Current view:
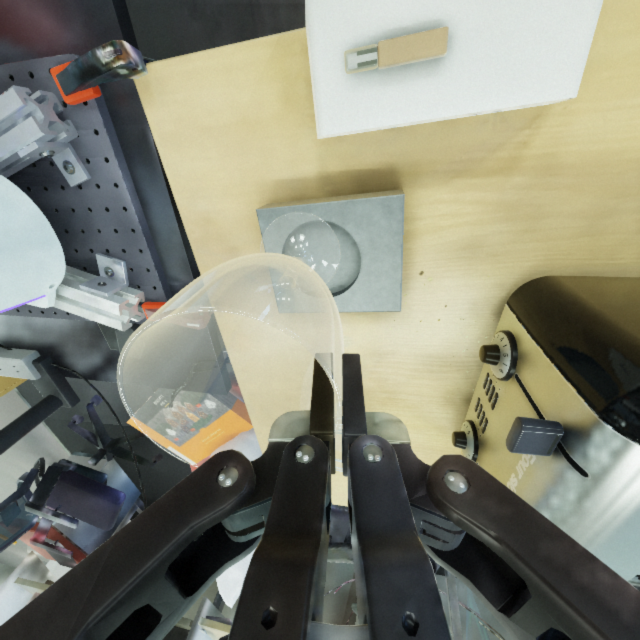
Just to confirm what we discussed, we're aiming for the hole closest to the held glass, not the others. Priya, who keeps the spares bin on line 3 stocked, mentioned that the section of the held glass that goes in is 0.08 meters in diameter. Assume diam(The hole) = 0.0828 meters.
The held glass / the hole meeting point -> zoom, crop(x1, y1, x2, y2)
crop(70, 170, 410, 510)
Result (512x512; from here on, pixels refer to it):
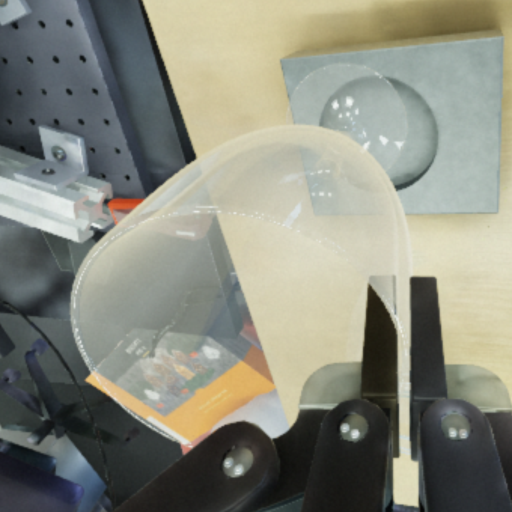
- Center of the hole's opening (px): (377, 138)
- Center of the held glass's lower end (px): (346, 126)
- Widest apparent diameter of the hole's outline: 122 px
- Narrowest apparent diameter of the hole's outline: 114 px
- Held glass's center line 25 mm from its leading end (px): (341, 137)
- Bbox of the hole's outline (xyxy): [318, 75, 438, 192]
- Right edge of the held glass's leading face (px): (407, 128)
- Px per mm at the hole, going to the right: 1.4
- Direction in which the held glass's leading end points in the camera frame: [0.06, -0.47, 0.88]

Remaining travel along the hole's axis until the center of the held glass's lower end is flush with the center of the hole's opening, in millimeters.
Can't tell exactly from this far: probably 0 to 22 mm. A closer look would settle it.
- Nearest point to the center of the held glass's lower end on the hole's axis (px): (375, 142)
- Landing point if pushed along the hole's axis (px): (349, 123)

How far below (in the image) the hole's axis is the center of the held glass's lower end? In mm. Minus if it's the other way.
-9.5

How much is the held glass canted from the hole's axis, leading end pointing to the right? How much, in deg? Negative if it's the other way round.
-7

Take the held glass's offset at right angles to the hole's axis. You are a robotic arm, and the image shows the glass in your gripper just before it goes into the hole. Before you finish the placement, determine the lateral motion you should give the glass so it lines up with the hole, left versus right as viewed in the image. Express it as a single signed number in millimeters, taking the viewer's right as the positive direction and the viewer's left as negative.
+19.2 mm

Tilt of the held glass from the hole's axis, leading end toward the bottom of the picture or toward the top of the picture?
Down
